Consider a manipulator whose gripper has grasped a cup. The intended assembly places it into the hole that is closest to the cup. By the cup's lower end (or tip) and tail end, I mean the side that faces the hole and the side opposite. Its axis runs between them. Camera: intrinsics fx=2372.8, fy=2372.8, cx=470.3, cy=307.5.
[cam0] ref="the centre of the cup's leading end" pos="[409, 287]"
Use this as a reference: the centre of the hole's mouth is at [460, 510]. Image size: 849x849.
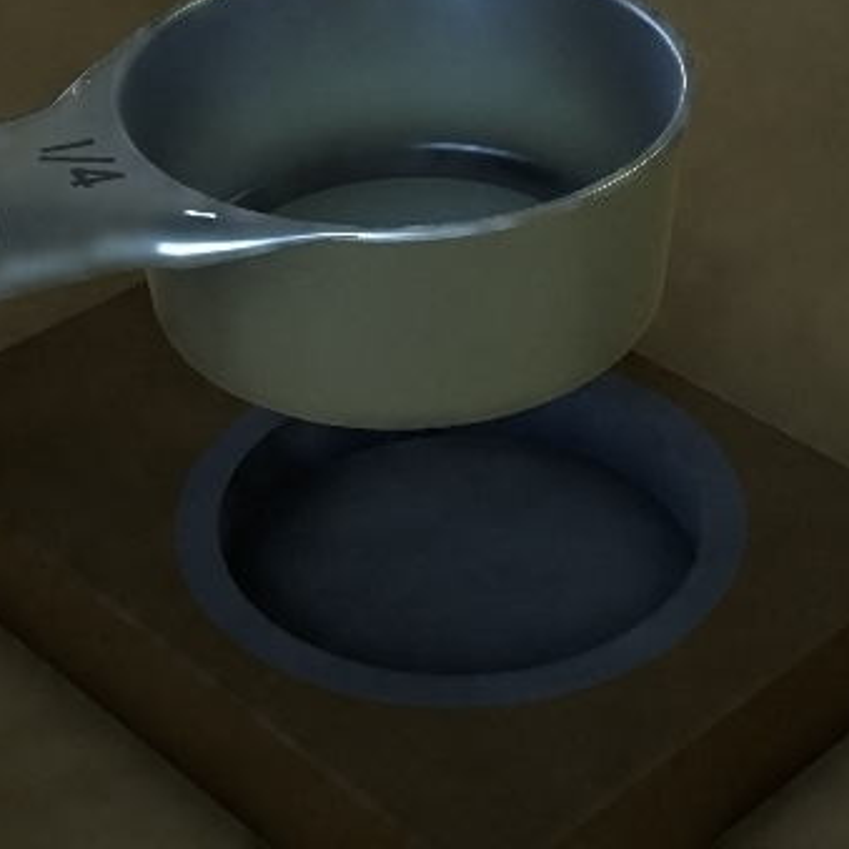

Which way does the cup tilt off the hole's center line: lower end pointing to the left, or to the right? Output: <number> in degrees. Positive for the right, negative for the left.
0
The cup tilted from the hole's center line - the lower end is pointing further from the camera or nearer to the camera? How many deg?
0°
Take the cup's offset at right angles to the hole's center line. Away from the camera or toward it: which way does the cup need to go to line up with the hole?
away
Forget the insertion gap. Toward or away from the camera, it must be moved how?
Away from the camera
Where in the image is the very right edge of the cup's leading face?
[660, 278]
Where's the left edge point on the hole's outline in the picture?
[217, 517]
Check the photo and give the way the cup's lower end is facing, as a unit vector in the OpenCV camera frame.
[0.02, 0.83, 0.56]
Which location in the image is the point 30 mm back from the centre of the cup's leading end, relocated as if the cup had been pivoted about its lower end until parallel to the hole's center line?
[399, 33]
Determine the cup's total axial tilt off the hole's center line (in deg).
0°
